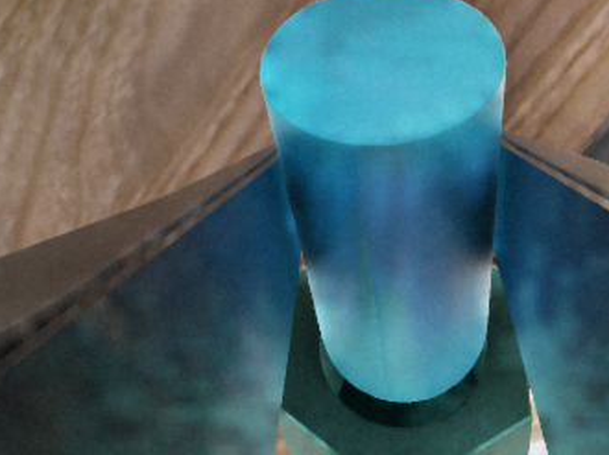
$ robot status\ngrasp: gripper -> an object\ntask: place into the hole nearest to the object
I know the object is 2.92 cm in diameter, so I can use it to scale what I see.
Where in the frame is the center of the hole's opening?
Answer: (402, 334)

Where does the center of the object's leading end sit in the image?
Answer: (403, 312)

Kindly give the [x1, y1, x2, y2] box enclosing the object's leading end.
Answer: [320, 239, 487, 403]

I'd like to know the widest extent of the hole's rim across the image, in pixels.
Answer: 168 px

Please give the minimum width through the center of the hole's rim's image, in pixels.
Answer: 165 px

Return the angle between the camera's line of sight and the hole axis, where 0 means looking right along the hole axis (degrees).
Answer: 29°

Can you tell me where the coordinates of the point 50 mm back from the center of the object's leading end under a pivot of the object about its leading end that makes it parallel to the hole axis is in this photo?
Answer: (380, 96)

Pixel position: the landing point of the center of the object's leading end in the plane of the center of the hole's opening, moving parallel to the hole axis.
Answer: (405, 333)

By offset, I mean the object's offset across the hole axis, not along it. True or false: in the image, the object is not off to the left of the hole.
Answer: True

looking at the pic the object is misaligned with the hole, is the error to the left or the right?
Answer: to the right

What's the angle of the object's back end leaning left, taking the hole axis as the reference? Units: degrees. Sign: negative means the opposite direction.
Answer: -1

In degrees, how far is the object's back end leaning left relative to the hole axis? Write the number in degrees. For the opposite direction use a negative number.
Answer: -1

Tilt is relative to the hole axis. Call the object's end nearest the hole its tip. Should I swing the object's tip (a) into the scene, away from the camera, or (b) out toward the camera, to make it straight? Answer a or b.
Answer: b

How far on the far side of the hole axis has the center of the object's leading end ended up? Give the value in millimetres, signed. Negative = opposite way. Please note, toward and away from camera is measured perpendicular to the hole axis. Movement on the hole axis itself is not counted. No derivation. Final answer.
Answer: 0
